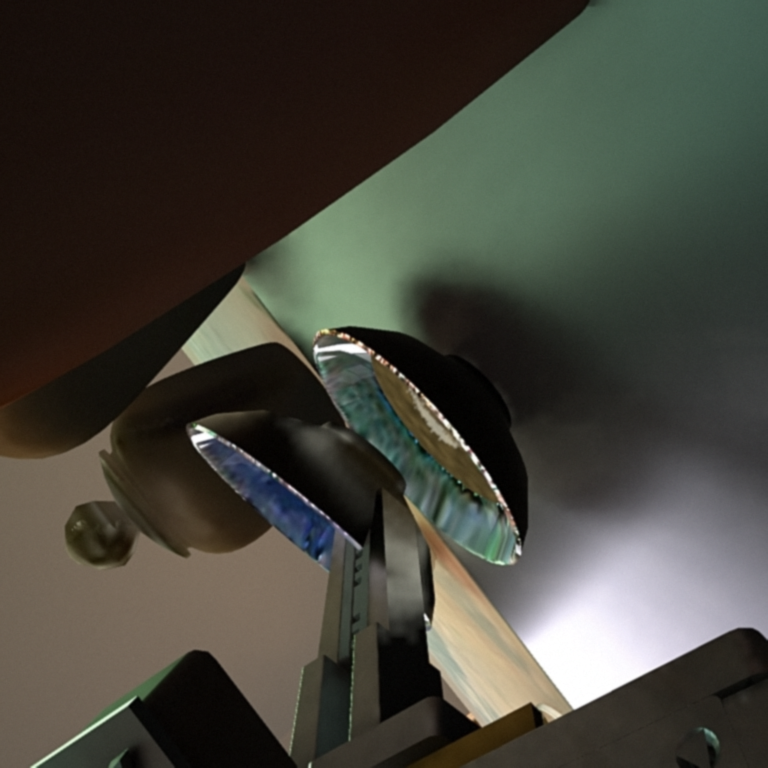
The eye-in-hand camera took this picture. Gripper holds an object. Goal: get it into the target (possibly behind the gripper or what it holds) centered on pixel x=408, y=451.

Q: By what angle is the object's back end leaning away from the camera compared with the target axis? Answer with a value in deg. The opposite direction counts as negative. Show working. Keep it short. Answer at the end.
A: If it were straight, the object would be seen about 78° from end-on
It's seen about 76° from end-on
Its back end leans 78 - 76 = 2° closer to the camera, so its leading end points farther from the camera
Answer: -2
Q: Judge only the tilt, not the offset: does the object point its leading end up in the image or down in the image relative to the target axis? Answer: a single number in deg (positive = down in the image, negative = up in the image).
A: -10
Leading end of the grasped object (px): x=365, y=456
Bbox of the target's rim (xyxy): [316, 337, 513, 560]
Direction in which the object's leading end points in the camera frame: [0.61, -0.72, 0.32]
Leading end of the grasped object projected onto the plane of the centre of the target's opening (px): x=392, y=433
